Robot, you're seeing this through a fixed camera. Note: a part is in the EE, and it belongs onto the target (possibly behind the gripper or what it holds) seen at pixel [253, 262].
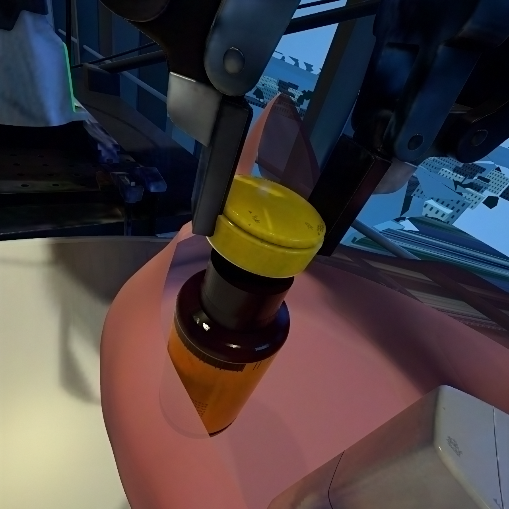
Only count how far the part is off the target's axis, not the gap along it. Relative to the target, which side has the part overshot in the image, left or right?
Left
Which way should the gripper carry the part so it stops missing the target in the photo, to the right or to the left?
It should carry it to the right.
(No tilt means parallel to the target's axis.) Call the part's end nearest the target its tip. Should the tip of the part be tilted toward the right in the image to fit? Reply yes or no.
yes
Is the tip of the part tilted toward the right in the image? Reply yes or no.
no
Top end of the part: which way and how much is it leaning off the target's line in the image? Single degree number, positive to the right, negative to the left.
3°
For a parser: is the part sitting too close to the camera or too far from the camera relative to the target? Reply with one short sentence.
It is too far from the camera.
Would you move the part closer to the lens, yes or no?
Yes
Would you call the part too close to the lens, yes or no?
No
